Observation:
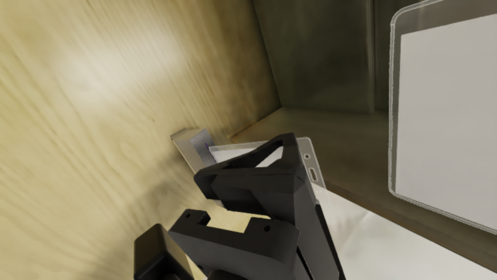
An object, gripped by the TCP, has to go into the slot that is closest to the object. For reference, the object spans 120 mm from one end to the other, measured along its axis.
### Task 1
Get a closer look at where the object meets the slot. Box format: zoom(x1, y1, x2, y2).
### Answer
zoom(170, 90, 350, 270)
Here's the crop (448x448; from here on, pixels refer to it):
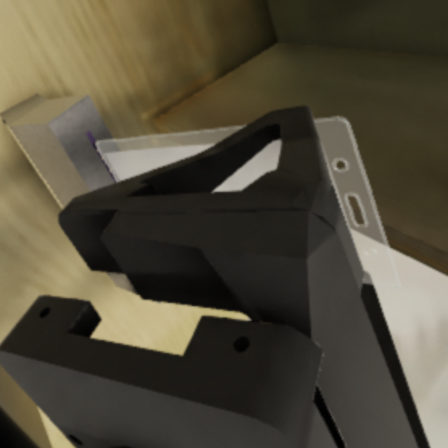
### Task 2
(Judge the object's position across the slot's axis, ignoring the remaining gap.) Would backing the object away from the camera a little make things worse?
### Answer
No
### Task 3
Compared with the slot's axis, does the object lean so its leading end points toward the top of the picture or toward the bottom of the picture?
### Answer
Down
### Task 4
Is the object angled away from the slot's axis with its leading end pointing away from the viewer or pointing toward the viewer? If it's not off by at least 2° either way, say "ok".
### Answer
Toward
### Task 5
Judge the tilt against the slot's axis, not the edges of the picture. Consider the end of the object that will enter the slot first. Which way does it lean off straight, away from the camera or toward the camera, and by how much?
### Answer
Toward the camera, 4.0°
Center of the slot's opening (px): (130, 203)
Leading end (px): (129, 203)
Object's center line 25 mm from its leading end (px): (166, 204)
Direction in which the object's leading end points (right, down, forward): [-0.78, 0.09, 0.62]
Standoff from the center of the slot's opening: 0.38 cm
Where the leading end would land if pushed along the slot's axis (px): (125, 202)
